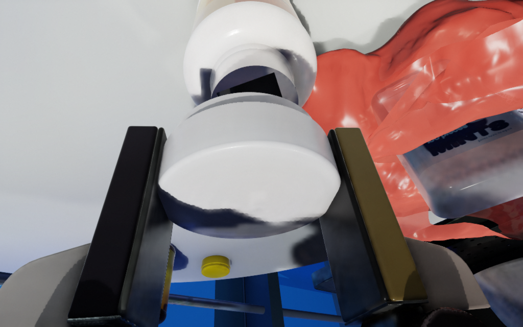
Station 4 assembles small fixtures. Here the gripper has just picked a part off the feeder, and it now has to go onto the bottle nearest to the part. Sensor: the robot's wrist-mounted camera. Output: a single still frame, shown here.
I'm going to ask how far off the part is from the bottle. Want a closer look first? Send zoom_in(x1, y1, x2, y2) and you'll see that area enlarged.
zoom_in(90, 0, 400, 310)
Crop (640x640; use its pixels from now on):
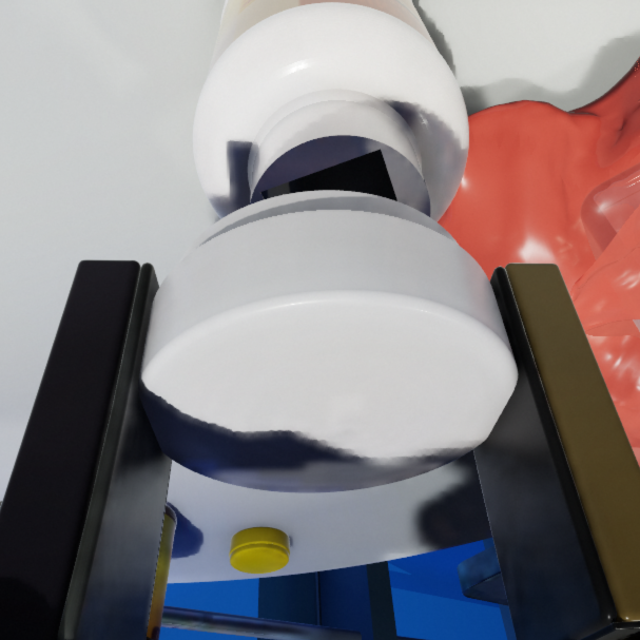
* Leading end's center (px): (324, 309)
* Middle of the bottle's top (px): (340, 221)
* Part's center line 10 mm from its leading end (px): (329, 377)
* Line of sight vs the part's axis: 50°
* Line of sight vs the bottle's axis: 34°
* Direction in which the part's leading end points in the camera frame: [-0.08, -0.79, 0.60]

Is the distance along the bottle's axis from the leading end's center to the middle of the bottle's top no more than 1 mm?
No
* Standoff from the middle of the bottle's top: 33 mm
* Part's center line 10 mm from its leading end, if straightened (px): (328, 370)
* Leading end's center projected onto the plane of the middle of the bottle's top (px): (315, 176)

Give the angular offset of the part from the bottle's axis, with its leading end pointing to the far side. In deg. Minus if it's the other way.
-7

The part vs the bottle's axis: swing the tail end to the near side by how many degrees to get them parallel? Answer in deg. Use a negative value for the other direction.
+7

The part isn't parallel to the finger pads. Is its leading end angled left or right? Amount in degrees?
Left, 1°

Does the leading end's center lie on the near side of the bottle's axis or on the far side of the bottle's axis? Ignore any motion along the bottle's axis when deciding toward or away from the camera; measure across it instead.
Near side

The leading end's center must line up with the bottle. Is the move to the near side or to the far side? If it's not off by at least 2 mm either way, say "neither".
Far side
